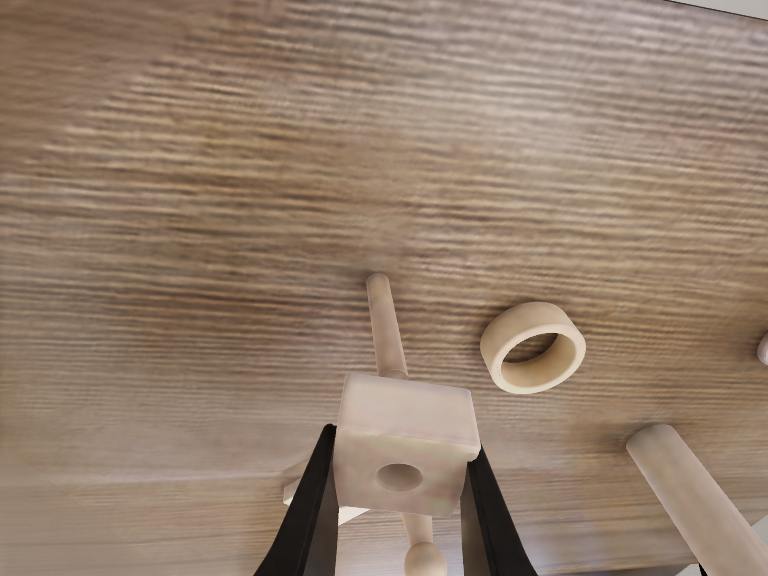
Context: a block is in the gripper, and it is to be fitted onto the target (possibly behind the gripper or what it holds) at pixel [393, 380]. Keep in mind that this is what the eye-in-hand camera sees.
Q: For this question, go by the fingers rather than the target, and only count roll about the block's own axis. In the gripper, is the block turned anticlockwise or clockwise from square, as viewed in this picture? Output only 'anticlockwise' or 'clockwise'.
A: clockwise
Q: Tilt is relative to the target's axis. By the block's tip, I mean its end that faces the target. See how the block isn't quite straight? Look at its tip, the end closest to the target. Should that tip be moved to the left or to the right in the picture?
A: Left
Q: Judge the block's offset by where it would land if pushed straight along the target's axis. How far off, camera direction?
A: 2 mm too close to the camera.
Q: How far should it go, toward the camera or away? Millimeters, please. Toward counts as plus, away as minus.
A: -2 mm
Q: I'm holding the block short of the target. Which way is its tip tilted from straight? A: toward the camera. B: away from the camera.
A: B
